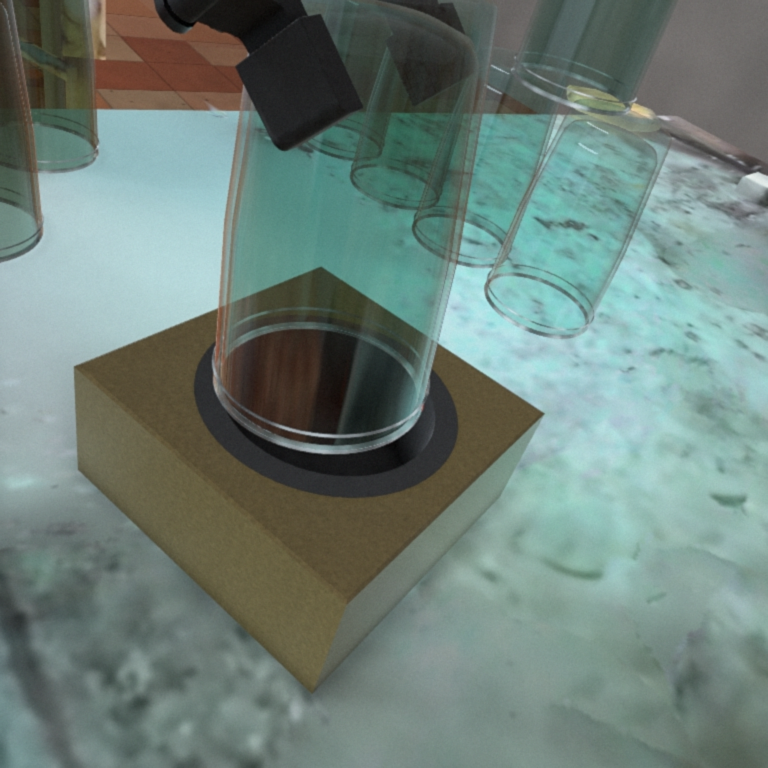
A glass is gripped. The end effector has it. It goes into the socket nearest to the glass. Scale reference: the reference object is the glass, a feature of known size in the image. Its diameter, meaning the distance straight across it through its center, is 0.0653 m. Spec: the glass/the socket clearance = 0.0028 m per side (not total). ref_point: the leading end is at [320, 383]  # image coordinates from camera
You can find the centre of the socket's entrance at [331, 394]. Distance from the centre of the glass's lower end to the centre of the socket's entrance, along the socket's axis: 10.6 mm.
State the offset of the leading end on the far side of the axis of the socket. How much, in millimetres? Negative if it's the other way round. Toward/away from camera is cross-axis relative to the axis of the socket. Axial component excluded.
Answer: -8.7

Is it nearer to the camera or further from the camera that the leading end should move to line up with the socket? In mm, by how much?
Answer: Further, 8.7 mm

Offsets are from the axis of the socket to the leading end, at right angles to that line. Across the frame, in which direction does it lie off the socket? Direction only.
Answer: left

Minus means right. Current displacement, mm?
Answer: 4.0 mm

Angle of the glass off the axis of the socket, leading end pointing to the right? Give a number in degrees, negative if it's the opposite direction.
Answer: 4

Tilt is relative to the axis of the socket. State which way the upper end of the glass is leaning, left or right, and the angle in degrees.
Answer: Left, 4 degrees

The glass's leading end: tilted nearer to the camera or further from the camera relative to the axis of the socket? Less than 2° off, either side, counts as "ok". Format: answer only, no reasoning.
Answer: Nearer

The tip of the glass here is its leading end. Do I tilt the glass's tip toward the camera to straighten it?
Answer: No.
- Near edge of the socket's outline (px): [311, 471]
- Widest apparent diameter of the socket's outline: 218 px
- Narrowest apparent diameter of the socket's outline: 142 px
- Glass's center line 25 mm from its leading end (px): [331, 313]
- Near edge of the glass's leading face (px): [301, 452]
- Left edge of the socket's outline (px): [224, 366]
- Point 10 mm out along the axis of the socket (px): [337, 370]
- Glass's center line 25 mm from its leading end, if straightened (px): [337, 317]
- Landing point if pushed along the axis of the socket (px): [314, 408]
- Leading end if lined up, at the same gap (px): [337, 369]
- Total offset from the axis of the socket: 9.6 mm
